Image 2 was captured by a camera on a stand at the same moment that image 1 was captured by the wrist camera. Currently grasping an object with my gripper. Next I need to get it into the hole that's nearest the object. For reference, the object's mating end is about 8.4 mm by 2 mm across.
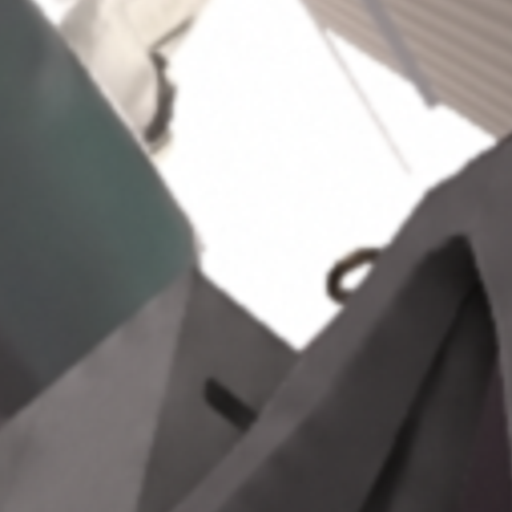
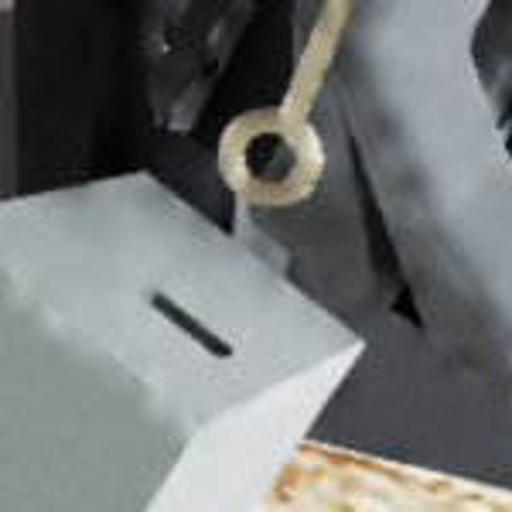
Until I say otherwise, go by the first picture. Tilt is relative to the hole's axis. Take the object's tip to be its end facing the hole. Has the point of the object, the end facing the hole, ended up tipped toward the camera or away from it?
Toward the camera

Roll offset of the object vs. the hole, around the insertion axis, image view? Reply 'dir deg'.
ccw 23

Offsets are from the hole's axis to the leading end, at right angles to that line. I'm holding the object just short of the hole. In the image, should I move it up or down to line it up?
down

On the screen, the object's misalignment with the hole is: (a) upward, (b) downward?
(a) upward

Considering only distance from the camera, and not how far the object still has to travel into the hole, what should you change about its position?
Move it closer to the camera

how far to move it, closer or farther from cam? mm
closer, 3 mm

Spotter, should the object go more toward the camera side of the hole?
Yes

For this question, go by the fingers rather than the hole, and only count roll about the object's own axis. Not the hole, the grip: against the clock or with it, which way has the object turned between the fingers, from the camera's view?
against
